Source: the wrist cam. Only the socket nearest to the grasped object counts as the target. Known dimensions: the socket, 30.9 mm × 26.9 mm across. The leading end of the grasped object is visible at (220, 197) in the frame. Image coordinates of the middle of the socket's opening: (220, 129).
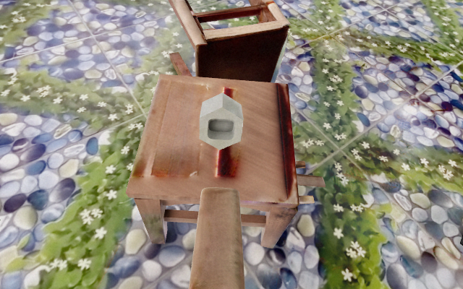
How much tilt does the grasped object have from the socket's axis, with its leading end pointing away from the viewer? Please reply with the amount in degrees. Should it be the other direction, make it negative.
0
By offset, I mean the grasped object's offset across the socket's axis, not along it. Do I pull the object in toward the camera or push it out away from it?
Pull it in toward the camera, 5.6 mm.
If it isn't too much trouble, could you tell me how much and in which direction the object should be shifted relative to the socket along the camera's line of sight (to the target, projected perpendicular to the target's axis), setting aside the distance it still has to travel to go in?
5.6 mm toward the camera
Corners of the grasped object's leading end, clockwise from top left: (203, 185), (238, 187), (235, 208), (202, 207)
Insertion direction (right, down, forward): [-0.03, -0.53, 0.85]
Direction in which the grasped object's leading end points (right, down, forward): [-0.02, -0.52, 0.85]
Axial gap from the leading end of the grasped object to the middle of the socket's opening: 103.5 mm
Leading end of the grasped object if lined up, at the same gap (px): (220, 192)
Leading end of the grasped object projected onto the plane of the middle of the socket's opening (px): (220, 133)
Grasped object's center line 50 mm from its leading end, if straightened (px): (219, 254)
